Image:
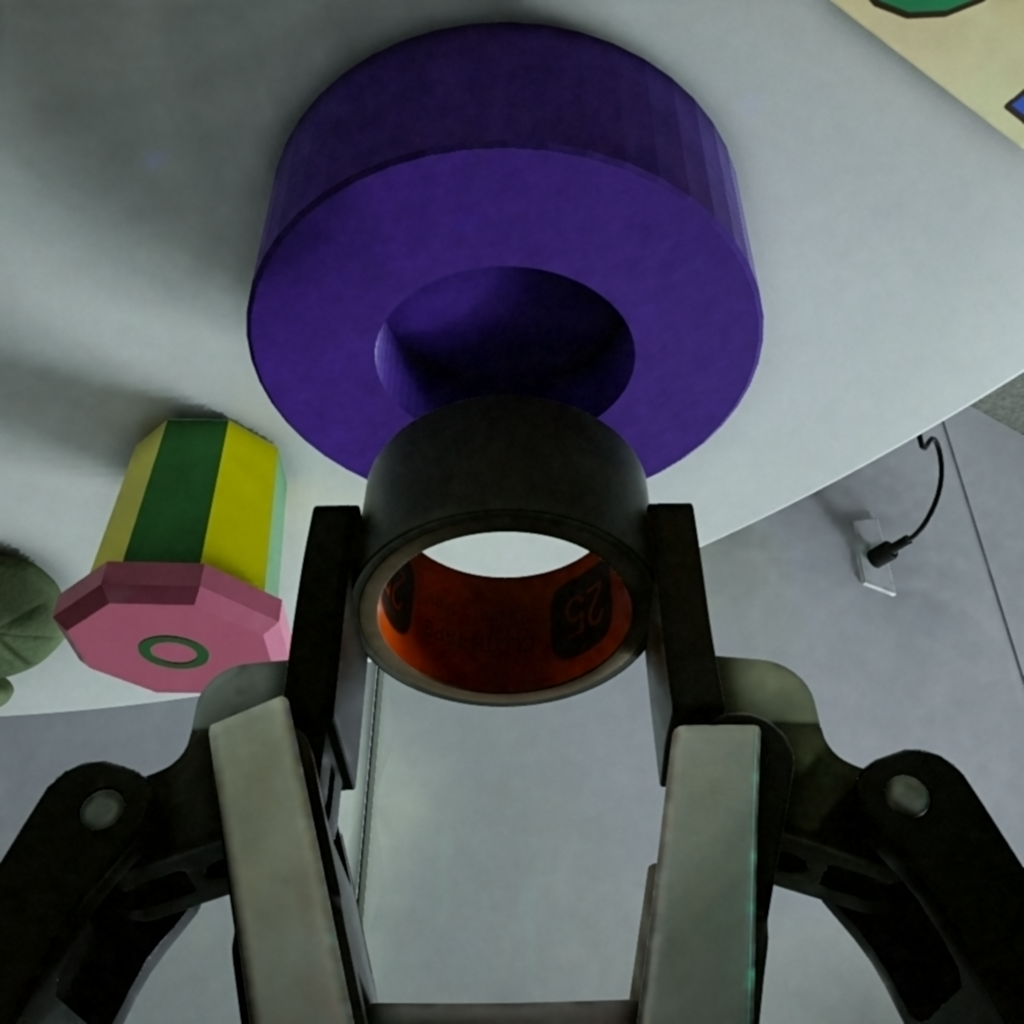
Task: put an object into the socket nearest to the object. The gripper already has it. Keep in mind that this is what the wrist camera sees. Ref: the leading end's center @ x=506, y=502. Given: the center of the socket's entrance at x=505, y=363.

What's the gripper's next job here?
Swing the object's back end 10 degrees away from the camera, pivoting on its leading end. Then slide it straight in.
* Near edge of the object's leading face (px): x=507, y=390
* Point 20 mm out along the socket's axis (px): x=504, y=448
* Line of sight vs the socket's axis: 46 degrees
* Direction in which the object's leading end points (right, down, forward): [0.00, -0.70, 0.71]
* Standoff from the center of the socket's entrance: 31.6 mm
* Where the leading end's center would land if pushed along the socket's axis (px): x=507, y=363
